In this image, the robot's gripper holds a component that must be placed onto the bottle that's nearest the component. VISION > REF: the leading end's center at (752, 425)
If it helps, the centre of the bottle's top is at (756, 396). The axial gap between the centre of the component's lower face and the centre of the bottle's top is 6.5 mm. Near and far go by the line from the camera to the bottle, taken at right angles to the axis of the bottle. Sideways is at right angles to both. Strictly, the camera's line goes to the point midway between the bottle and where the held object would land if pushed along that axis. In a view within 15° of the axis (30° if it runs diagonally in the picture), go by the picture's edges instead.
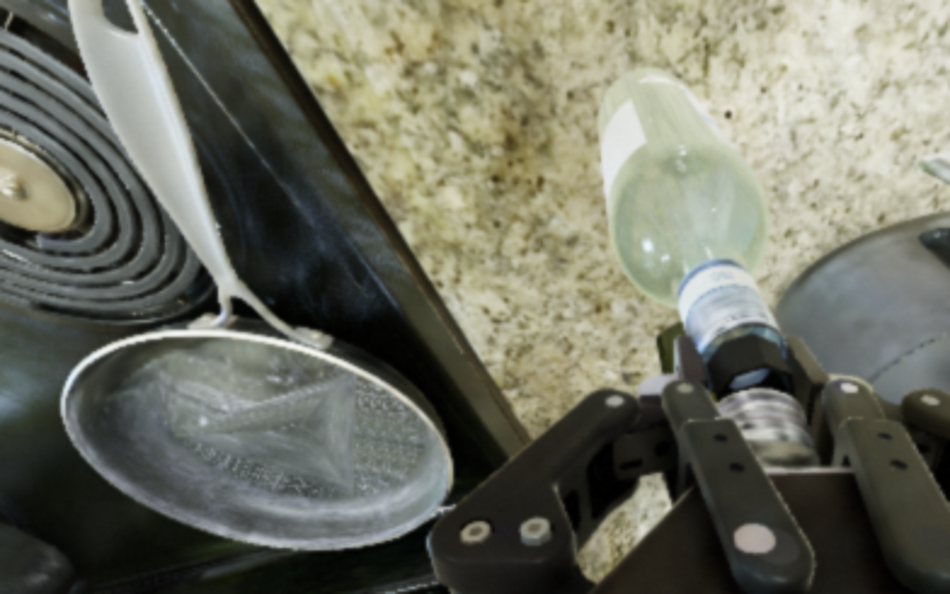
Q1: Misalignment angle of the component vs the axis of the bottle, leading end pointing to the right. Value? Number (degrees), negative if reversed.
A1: 6.0

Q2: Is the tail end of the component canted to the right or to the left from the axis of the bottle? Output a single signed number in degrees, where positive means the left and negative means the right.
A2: 6.0

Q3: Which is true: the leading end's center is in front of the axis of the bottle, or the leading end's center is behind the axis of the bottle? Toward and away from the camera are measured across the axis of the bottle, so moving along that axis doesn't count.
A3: Behind

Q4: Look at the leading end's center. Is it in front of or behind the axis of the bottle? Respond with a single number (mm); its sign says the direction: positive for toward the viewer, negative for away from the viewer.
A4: -4.0
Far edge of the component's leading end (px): (764, 455)
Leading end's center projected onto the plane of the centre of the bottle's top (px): (747, 409)
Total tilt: 6.4 degrees
